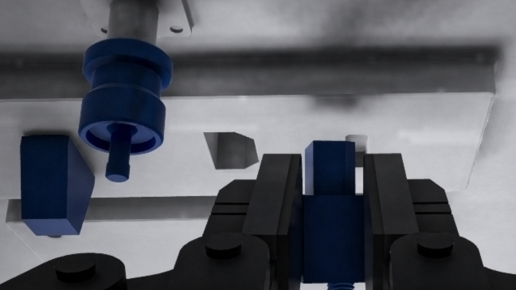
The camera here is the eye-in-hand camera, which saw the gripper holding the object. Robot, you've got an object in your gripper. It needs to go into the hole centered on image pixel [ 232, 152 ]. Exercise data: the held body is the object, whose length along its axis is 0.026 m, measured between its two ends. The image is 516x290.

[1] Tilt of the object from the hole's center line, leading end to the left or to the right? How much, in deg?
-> 1 degree left
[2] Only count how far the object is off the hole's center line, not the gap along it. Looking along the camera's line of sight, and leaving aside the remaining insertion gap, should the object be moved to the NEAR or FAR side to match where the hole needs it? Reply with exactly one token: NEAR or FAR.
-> FAR
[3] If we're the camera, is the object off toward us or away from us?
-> toward us
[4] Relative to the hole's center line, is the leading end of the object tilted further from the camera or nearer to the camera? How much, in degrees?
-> 20 degrees nearer
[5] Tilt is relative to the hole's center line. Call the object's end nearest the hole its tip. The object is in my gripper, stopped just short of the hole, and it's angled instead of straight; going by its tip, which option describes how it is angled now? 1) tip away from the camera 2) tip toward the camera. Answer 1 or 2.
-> 2
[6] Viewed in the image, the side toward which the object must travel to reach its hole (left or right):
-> Left
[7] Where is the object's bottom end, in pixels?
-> x=329, y=145
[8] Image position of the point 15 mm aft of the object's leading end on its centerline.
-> x=330, y=223
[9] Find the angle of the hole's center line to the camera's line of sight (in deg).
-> 65
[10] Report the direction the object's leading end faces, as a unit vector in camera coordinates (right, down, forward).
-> [-0.01, -1.00, 0.08]
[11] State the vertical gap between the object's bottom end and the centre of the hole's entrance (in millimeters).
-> 9
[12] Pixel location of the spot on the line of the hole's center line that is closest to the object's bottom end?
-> x=230, y=189
